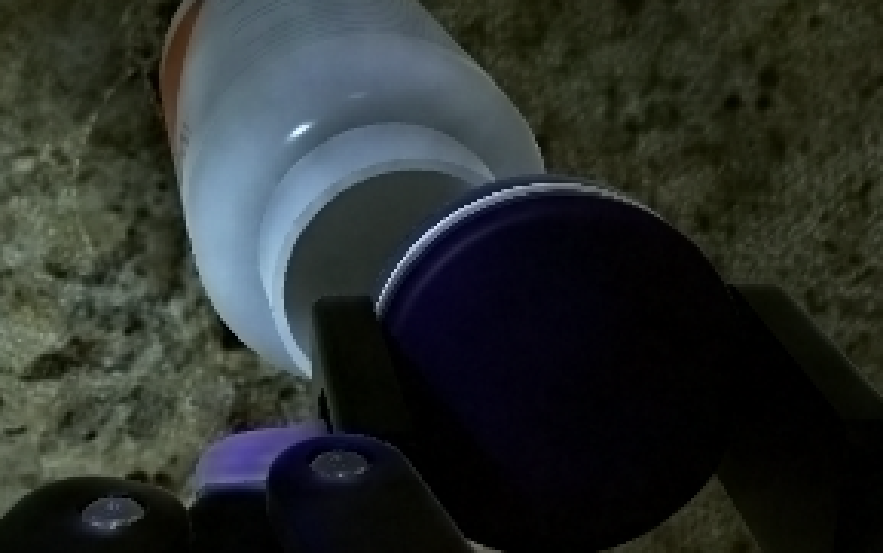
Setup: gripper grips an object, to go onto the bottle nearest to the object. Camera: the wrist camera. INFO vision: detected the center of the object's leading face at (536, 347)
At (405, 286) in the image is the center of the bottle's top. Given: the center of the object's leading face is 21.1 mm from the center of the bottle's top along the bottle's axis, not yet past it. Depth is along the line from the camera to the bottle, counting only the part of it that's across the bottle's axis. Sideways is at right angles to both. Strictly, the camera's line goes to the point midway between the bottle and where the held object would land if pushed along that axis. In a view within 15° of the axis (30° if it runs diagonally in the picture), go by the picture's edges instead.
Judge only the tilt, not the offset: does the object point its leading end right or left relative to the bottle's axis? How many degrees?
0°

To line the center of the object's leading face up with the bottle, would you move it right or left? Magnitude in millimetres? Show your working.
Leading end at (536, 347), bottle at (405, 286)
Gap along the axis ≈ 21.1 mm
Pushed straight on, it lands at (488, 275)
Its miss has a component of 76.9 px right
Scale that way ≈ 7.98 px/mm
Offset = 76.9 / 7.98 = 9.6 mm
Final answer: 9.6 mm left

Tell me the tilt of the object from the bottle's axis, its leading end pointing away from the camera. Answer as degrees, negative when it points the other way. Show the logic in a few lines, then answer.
If it were straight, the object would be seen about 31° from end-on
It's seen about 20° from end-on
Its tail end leans 31 - 20 = 11° closer to the camera, so its leading end points farther from the camera
Final answer: +11

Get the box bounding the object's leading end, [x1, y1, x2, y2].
[359, 173, 711, 513]

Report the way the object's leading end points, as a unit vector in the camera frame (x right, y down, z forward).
[-0.03, -0.23, 0.97]

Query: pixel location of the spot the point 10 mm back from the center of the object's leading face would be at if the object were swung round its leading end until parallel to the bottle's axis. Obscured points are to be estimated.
(562, 388)

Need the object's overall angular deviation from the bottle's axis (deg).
11
